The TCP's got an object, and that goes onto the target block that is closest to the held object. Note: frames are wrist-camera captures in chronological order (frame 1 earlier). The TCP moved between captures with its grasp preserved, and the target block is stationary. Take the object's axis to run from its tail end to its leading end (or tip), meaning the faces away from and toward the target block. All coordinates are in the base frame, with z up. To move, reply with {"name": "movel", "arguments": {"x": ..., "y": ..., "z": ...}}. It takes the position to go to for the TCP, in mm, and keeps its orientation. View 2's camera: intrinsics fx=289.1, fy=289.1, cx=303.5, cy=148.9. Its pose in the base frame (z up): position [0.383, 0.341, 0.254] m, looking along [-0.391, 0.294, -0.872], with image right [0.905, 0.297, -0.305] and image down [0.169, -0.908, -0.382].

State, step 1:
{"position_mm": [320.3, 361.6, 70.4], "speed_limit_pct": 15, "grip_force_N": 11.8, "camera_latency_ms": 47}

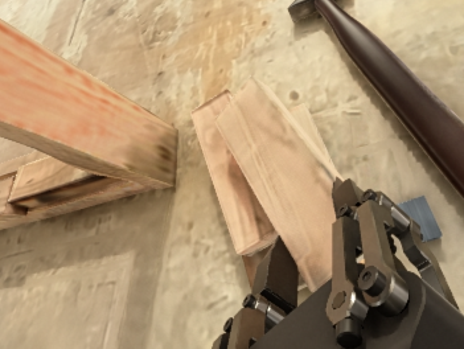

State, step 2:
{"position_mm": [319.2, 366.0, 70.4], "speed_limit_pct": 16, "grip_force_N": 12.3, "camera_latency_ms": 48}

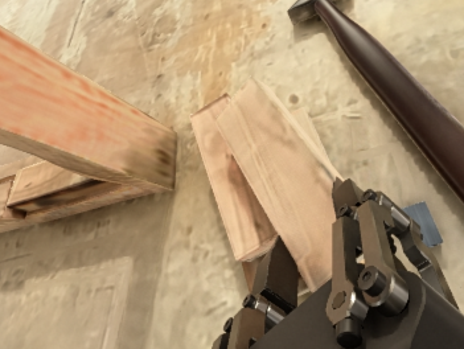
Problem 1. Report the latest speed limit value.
16%
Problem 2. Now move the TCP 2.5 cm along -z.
{"name": "movel", "arguments": {"x": 319.2, "y": 366.0, "z": 45.4}}
